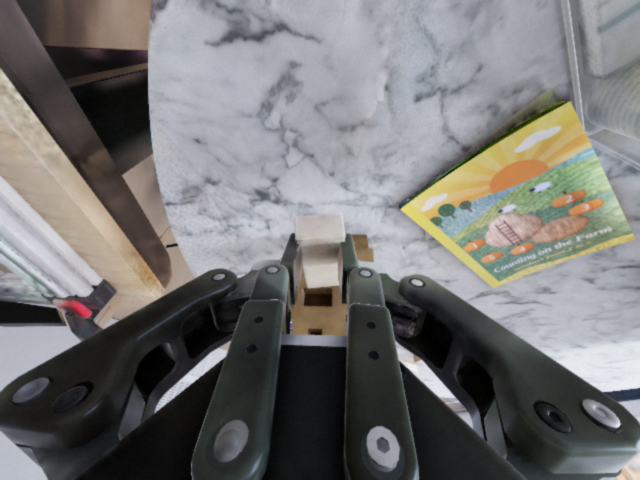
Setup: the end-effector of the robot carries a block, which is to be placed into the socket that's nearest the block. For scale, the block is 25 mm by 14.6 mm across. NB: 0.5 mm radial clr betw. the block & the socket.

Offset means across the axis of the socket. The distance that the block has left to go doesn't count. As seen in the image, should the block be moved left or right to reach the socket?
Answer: Left
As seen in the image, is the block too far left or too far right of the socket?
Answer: Too far right
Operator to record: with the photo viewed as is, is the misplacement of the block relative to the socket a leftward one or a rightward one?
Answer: Rightward
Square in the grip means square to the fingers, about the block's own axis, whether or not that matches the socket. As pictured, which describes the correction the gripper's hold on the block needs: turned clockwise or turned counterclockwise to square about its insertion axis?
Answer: It needs to be turned clockwise.
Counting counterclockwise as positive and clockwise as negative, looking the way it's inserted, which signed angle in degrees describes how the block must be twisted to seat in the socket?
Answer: -8°
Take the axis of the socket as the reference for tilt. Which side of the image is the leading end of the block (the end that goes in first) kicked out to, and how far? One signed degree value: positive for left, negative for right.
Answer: 2°
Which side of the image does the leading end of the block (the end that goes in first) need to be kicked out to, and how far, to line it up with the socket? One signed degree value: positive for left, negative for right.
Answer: -2°
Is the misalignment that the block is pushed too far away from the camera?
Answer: Yes
